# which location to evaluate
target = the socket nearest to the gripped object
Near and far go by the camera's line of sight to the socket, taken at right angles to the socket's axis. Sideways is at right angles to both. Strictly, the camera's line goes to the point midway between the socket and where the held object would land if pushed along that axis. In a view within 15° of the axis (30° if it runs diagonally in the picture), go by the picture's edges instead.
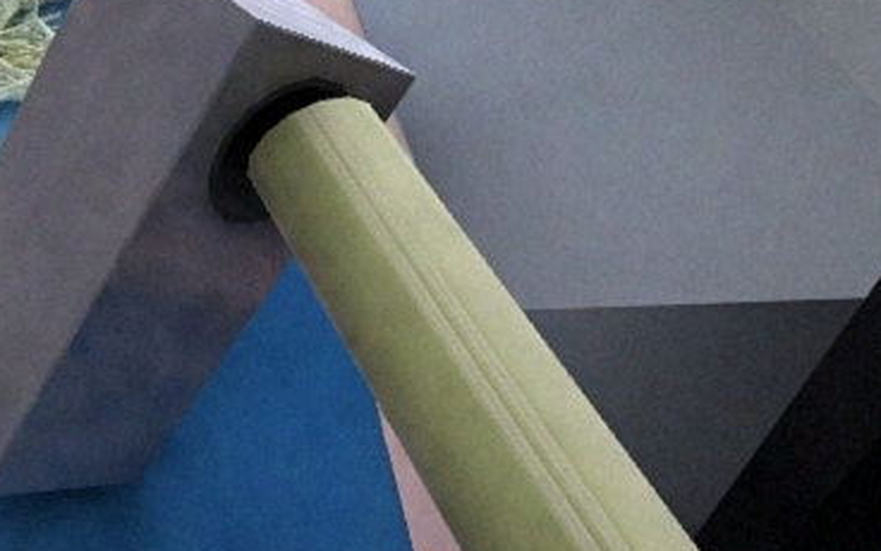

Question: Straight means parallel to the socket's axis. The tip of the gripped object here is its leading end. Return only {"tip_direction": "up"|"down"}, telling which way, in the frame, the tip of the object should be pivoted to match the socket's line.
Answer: {"tip_direction": "down"}
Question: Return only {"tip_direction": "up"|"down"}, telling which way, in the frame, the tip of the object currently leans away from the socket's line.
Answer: {"tip_direction": "up"}
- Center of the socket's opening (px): (282, 154)
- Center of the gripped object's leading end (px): (311, 146)
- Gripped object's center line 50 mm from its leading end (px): (507, 449)
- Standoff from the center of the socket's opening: 3 mm
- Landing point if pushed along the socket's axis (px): (297, 135)
